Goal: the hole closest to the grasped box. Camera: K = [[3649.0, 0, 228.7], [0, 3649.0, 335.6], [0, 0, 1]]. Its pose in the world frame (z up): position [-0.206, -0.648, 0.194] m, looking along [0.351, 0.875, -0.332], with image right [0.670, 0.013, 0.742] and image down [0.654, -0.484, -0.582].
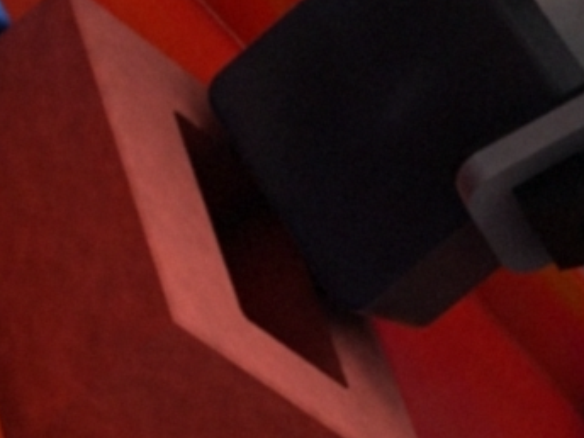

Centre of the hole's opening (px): (260, 247)
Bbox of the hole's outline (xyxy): [171, 107, 352, 393]
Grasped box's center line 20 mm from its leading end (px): (409, 127)
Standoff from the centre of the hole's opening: 3.1 mm
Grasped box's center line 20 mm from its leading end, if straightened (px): (411, 130)
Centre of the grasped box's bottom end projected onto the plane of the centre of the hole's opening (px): (288, 228)
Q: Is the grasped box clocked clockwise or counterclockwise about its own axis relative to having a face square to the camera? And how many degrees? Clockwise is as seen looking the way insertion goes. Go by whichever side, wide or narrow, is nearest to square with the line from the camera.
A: 25° clockwise
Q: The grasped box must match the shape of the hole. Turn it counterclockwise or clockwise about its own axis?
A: Clockwise
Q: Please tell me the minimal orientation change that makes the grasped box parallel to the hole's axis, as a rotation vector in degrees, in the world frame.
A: [1, 1, 0]
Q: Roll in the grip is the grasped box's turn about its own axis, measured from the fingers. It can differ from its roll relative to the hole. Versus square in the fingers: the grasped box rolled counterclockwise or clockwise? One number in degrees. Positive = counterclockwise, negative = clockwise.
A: 20
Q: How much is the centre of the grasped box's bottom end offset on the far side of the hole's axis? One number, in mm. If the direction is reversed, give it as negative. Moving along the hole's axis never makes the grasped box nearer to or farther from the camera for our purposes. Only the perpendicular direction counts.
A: 15.8
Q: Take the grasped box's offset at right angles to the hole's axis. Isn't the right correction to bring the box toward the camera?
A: Yes
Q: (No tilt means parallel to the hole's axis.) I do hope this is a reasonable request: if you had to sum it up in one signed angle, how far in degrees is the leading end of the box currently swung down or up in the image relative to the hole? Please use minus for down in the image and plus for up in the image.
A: -2°
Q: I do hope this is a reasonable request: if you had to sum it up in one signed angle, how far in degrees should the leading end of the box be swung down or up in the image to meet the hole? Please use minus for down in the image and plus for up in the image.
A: +2°
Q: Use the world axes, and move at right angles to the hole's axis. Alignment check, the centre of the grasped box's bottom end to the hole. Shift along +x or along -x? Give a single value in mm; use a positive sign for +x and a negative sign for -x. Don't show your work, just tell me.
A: -6.0
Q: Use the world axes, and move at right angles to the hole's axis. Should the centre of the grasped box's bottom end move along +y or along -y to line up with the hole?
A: -y
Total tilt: 2°
